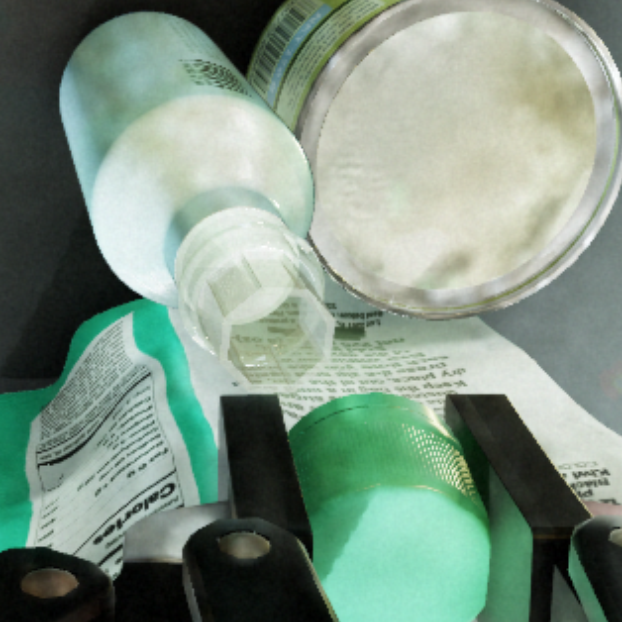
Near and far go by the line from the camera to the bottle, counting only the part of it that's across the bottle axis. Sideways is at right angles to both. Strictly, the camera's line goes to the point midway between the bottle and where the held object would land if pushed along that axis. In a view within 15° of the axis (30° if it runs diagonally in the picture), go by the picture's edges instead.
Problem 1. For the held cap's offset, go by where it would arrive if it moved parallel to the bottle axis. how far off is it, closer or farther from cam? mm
closer, 4.4 mm

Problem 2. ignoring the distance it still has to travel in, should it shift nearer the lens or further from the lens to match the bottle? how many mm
further from the lens, 4.4 mm

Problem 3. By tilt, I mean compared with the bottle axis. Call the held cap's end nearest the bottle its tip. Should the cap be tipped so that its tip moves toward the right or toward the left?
Its tip should move toward the left.

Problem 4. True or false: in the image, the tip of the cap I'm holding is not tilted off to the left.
True

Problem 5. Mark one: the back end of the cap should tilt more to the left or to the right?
right
